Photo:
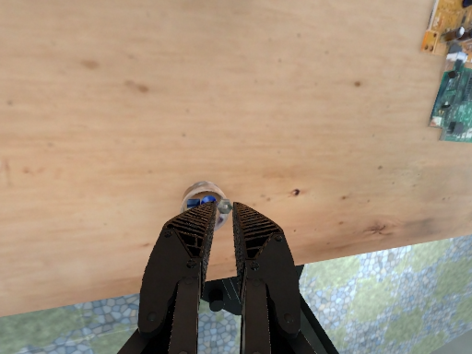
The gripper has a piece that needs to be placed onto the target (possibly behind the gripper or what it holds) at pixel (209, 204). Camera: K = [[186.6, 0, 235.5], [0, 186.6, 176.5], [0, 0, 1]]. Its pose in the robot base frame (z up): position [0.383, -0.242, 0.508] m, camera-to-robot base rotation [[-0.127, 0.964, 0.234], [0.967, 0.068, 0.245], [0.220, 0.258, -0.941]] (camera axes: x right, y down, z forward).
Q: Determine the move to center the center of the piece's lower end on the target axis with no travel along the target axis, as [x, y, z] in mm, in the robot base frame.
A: [9.0, -10.7, 0.0]
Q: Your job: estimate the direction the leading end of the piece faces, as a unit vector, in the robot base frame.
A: [-0.07, 0.17, -0.98]
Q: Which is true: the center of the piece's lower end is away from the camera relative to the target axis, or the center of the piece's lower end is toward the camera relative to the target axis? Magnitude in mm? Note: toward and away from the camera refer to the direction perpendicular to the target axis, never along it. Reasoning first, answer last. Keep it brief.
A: Leading end at (224, 204), target at (209, 204)
Gap along the axis ≈ 20.4 mm
Pushed straight on, it lands at (221, 196)
Its miss has a component of 4.4 px toward the camera
Scale that way ≈ 0.98 px/mm
Offset = 4.4 / 0.98 = 4.5 mm
So: Toward, 4.5 mm
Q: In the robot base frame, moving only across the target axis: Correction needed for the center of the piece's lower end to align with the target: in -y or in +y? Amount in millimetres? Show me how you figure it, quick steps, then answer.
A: Move right ≈ -13.3 mm, along [-0.37, 0.93, 0.00]
Move away from the camera ≈ 4.5 mm, along [0.93, 0.37, 0.00]
y: -13.3 × 0.93 + 4.5 × 0.37 = -10.7 mm
So: -y, 10.7 mm
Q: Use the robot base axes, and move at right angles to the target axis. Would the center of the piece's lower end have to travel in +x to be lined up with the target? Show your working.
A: Move right ≈ -13.3 mm, along [-0.37, 0.93, 0.00]
Move away from the camera ≈ 4.5 mm, along [0.93, 0.37, 0.00]
x: -13.3 × -0.37 + 4.5 × 0.93 = 9.1 mm
So: Yes
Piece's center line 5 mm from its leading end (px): (224, 207)
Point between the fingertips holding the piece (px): (224, 205)
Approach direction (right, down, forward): [-0.22, -0.26, 0.94]
